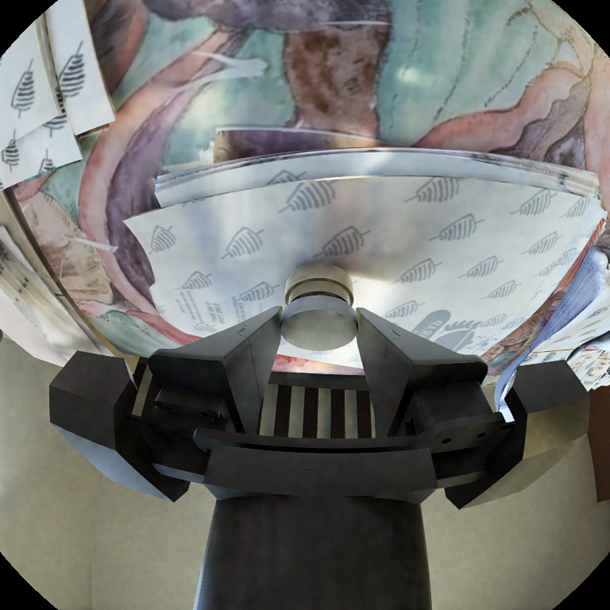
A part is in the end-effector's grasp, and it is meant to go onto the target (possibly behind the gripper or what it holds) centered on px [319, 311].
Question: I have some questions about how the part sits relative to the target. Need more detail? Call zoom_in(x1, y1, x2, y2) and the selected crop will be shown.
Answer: zoom_in(250, 280, 380, 410)
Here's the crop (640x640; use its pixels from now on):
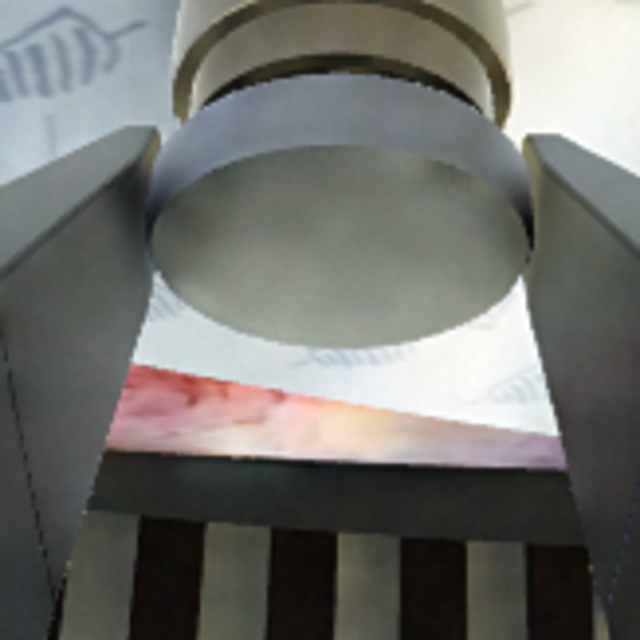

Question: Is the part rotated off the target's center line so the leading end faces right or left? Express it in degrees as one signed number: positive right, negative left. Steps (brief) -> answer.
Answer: Leading end at (340, 193)
10 mm back along its center line: (339, 275)
If it were straight, that would be at (338, 274)
The difference has a component of 0.4 px right
At about 10.04 px/mm, that's 0.4 / 10.04 = 0.0 mm
Its back end leans asin(0.0 / 10) = 0° that way
So: 0

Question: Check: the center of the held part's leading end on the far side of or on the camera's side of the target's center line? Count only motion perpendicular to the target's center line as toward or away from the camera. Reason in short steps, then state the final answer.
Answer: Leading end at (340, 193), target at (340, 155)
Gap along the axis ≈ 7.1 mm
Pushed straight on, it lands at (341, 139)
Its miss has a component of 16.2 px towards the camera
Scale that way ≈ 5.67 px/mm
Offset = 16.2 / 5.67 = 2.9 mm
So: camera's side

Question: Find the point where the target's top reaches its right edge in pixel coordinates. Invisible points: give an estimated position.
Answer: (495, 158)

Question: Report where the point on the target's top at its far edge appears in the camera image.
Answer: (339, 242)

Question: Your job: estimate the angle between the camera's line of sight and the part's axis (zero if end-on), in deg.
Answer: 55

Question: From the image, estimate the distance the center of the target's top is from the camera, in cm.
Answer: 14.6 cm

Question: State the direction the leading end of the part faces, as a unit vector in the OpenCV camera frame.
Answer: [0.04, -0.78, 0.62]

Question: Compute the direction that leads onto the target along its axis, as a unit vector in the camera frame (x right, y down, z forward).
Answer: [0.05, -0.78, 0.63]

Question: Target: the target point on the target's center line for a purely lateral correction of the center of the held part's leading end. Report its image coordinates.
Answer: (339, 209)

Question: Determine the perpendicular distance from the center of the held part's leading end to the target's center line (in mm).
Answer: 2.9
